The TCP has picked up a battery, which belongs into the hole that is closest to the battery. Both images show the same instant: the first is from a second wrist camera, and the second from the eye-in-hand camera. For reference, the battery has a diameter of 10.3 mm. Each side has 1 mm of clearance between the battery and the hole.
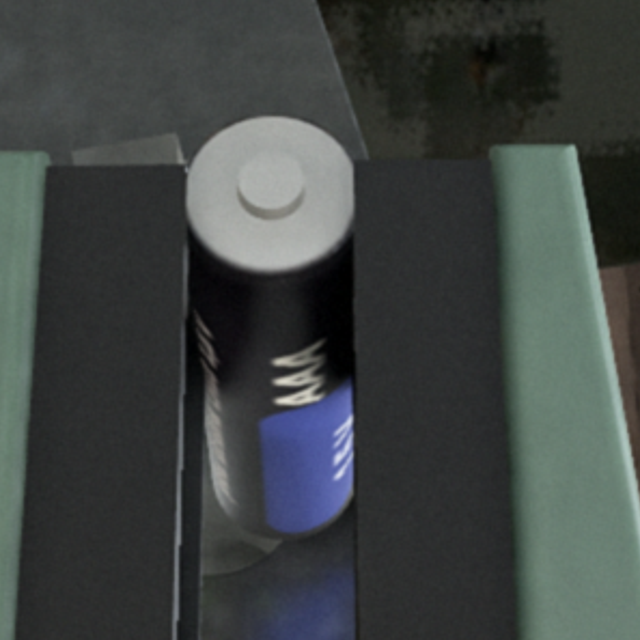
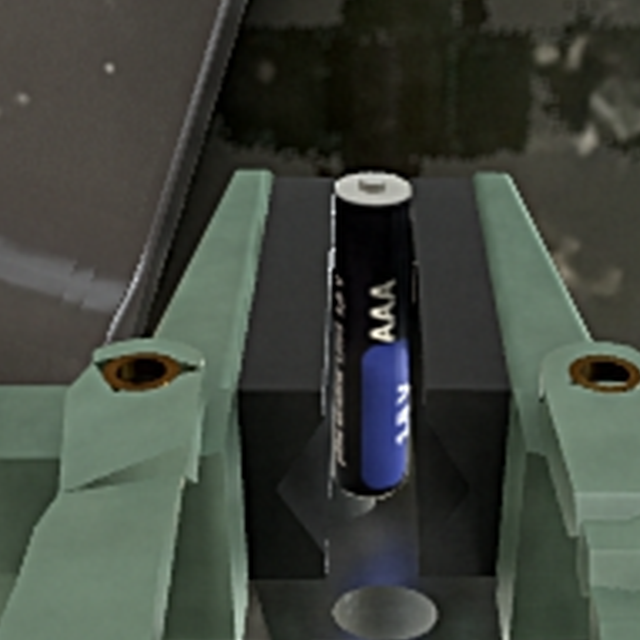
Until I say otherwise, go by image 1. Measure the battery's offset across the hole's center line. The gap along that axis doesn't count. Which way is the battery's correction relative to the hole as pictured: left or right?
Left
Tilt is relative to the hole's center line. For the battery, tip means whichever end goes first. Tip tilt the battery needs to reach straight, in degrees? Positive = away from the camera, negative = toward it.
-10°
